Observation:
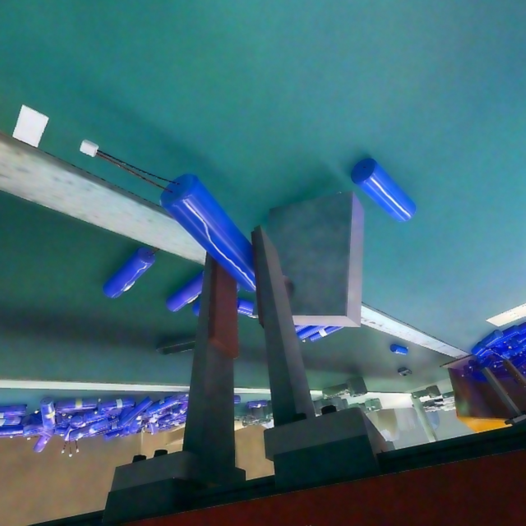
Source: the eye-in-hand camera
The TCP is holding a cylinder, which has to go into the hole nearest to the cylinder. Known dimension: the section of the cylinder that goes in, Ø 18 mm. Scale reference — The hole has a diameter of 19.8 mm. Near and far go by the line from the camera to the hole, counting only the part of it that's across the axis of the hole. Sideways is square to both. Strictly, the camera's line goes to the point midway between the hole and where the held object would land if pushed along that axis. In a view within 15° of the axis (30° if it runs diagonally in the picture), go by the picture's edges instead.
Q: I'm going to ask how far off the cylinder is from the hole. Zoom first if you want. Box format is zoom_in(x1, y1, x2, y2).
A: zoom_in(180, 120, 380, 320)
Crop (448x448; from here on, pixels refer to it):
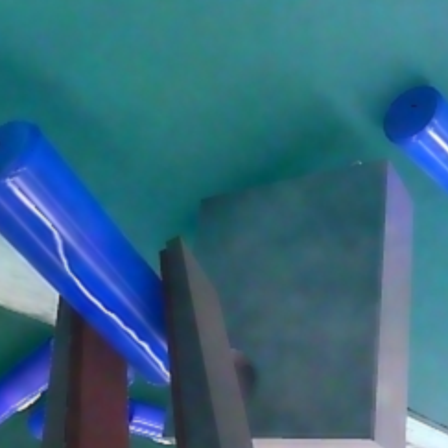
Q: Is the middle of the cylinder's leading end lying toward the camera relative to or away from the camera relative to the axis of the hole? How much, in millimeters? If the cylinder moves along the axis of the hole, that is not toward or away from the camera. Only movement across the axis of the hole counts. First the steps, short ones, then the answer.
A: Leading end at (173, 355), hole at (223, 382)
Gap along the axis ≈ 26.7 mm
Pushed straight in, it lands at (228, 389)
Its miss has a component of 7.3 px toward the camera
Scale that way ≈ 2.98 px/mm
Offset = 7.3 / 2.98 = 2.4 mm
Answer: Toward, 2.4 mm
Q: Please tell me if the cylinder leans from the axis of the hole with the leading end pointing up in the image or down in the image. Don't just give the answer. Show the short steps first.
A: Leading end at (173, 355)
50 mm back along its center line: (49, 218)
If it were straight, that would be at (24, 263)
The difference has a component of 52.1 px up in the image
At about 5.28 px/mm, that's 52.1 / 5.28 = 9.9 mm
Its rear end leans asin(9.9 / 50) = 11° that way, so its leading end points down in the image
Answer: Down
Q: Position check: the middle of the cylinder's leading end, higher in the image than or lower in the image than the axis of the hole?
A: Lower
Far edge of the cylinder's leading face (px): (151, 341)
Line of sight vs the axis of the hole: 36°
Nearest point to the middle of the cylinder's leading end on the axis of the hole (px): (168, 348)
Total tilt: 12°
